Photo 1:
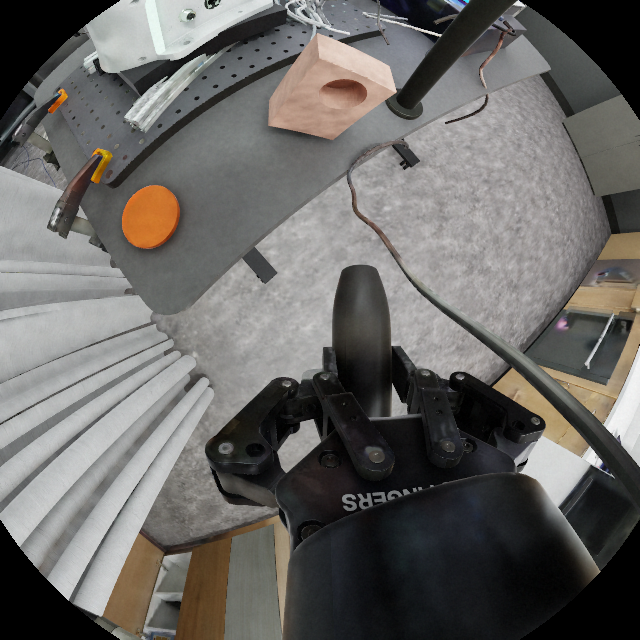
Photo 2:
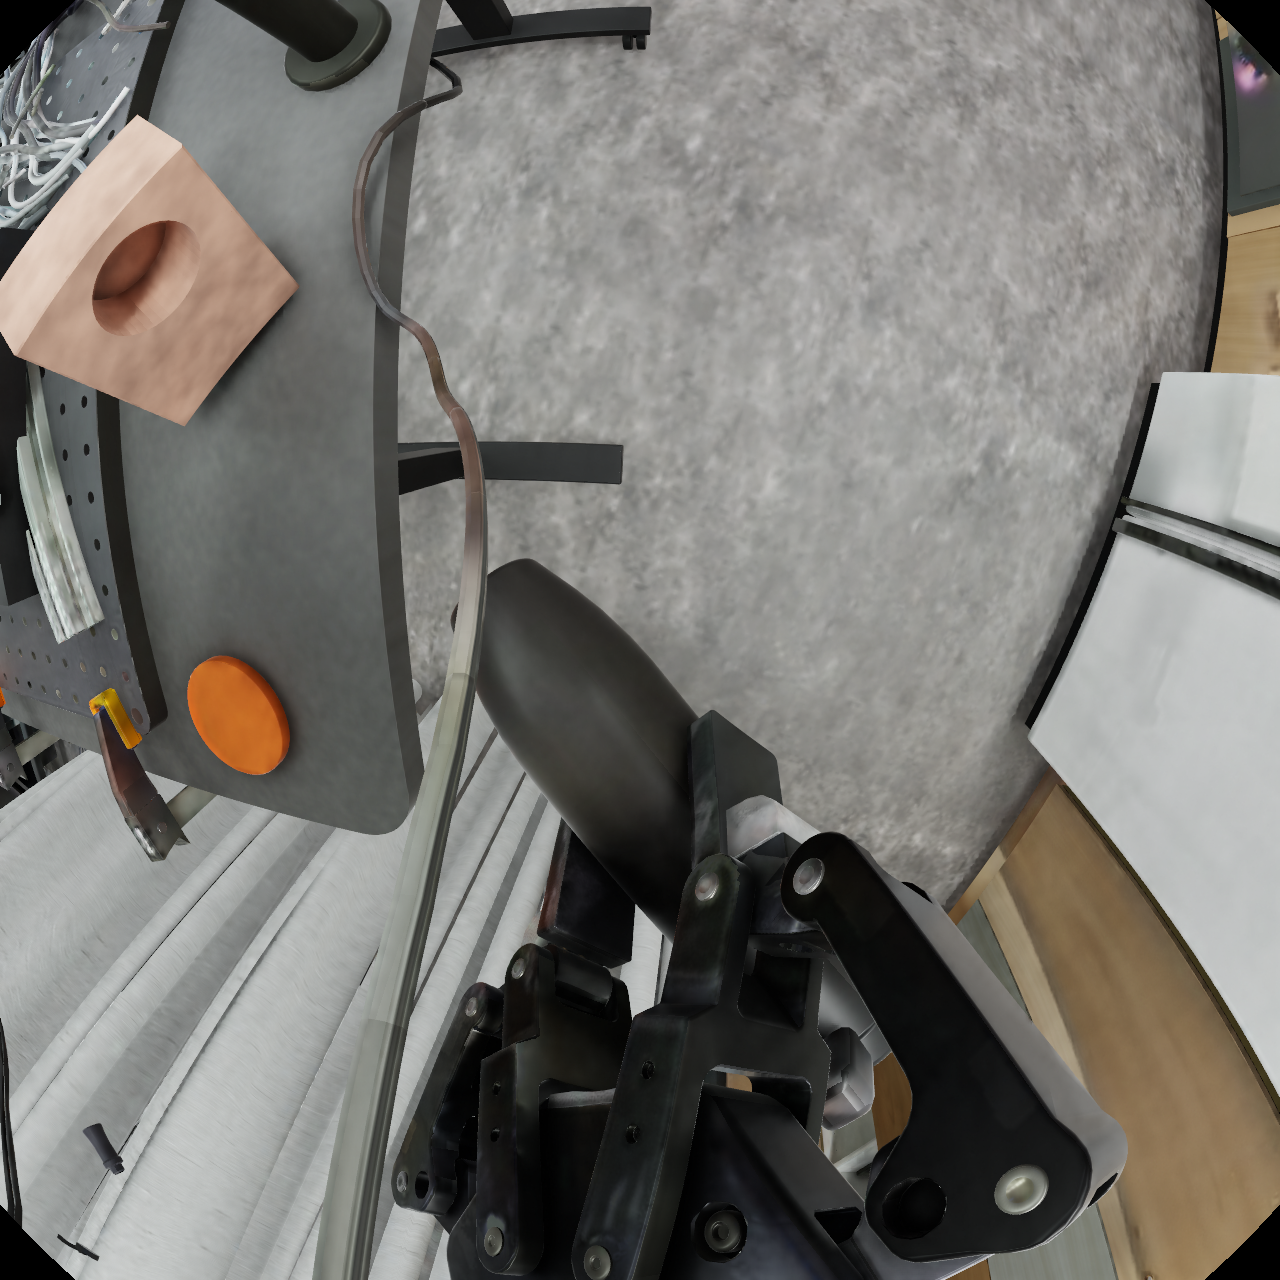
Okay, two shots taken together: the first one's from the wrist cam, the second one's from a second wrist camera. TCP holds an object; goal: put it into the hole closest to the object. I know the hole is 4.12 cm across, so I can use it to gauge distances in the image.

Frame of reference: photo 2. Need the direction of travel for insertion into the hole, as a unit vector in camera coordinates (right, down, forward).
[-0.74, -0.65, -0.16]
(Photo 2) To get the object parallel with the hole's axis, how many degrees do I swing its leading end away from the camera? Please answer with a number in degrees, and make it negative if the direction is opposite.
-12
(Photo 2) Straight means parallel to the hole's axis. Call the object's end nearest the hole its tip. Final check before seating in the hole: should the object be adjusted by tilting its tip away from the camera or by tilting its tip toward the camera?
It should be adjusted by tilting its tip 12° toward the camera.
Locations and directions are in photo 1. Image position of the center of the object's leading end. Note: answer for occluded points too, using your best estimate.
(359, 269)
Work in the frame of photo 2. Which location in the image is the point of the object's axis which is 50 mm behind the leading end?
(620, 757)
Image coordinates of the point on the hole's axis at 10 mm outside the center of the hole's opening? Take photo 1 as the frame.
(343, 102)
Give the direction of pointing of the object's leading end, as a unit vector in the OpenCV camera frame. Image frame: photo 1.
[0.01, -0.99, 0.17]
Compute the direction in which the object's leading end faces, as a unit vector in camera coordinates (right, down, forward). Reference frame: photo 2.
[-0.62, -0.78, 0.06]
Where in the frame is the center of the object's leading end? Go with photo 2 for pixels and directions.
(490, 588)
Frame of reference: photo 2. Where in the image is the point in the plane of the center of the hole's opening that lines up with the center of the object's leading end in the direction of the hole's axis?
(153, 276)
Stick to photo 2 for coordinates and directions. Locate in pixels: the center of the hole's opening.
(147, 279)
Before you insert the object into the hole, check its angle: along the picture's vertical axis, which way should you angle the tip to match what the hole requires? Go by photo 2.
Down
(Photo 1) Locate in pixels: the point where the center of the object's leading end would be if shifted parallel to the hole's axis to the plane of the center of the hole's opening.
(343, 96)
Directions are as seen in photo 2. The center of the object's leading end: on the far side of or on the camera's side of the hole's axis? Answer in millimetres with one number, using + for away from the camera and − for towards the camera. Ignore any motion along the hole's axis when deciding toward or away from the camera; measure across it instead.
0.9
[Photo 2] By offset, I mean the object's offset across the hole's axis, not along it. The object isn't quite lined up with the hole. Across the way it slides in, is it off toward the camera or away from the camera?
away
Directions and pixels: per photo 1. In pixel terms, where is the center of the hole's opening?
(342, 94)
